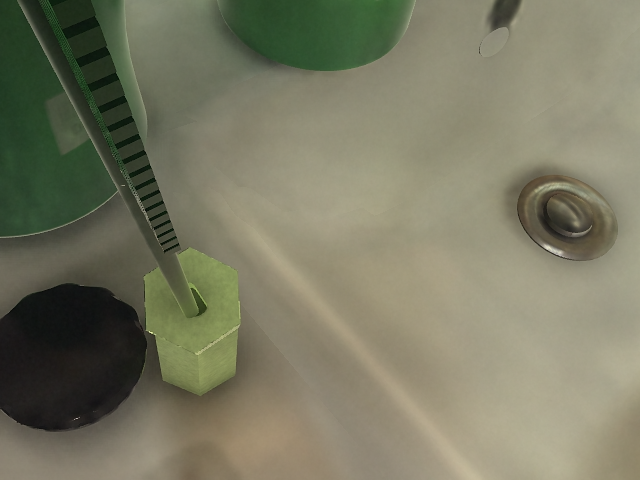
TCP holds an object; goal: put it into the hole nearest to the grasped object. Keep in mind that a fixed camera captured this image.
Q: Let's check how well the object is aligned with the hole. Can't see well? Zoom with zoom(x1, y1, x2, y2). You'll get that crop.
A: zoom(130, 250, 230, 350)
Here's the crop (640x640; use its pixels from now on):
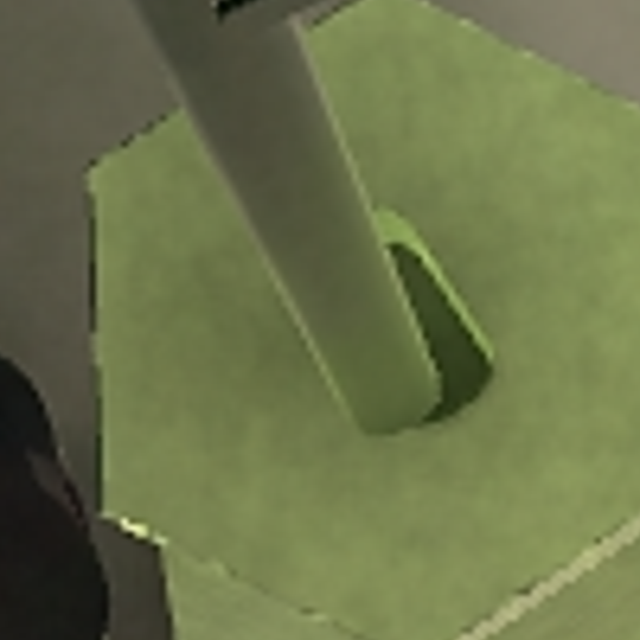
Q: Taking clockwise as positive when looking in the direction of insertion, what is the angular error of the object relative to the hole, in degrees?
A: 5°
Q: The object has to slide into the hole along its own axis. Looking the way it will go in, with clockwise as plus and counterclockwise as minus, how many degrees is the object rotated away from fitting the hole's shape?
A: +5°
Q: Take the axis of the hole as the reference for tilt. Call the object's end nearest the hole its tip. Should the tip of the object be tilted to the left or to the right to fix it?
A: The tip should be tilted to the left.
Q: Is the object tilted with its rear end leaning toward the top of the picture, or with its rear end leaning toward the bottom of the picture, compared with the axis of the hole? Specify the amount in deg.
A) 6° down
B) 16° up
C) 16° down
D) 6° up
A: D
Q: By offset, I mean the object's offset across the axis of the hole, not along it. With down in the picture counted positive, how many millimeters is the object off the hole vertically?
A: 1.4 mm
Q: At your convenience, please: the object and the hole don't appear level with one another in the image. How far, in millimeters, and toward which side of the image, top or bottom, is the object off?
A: Toward the bottom, 1.4 mm
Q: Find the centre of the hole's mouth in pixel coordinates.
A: (398, 318)
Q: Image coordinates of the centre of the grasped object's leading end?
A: (365, 346)
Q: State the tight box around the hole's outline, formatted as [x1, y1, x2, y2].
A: [304, 211, 491, 425]
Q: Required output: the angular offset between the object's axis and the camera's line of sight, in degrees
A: 12°
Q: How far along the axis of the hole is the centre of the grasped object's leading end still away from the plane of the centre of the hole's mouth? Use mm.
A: Can't tell exactly from nearly end-on: probably 0 to 9 mm. A side view would settle it.
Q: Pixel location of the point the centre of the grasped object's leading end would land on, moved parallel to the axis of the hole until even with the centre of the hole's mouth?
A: (366, 347)
